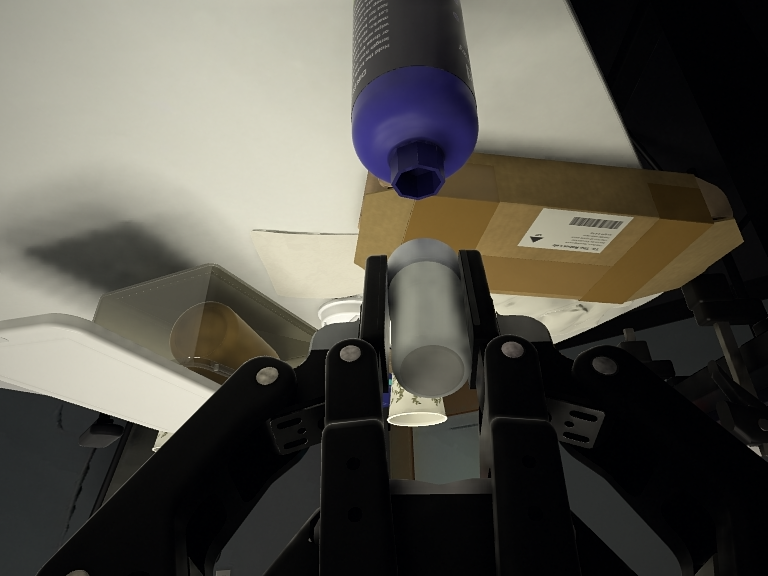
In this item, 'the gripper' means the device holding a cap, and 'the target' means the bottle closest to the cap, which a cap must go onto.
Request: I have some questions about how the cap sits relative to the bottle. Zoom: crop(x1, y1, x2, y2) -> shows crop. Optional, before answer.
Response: crop(210, 70, 660, 520)
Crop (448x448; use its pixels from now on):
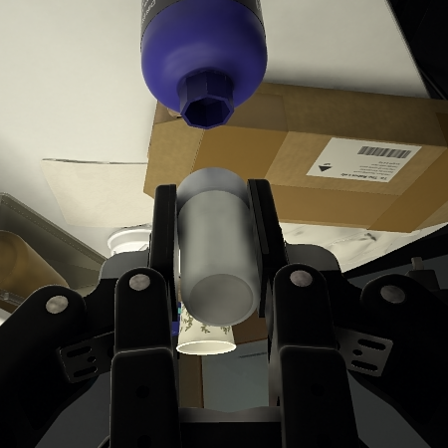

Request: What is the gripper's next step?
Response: Tilt the cap's rear end 34 deg farther from the camera, pivoting on its leading end. Then guide it straight on.
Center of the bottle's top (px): (207, 113)
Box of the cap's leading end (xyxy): [174, 166, 250, 234]
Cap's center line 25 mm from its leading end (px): (216, 241)
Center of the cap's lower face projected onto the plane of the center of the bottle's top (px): (206, 111)
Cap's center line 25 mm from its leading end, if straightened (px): (217, 272)
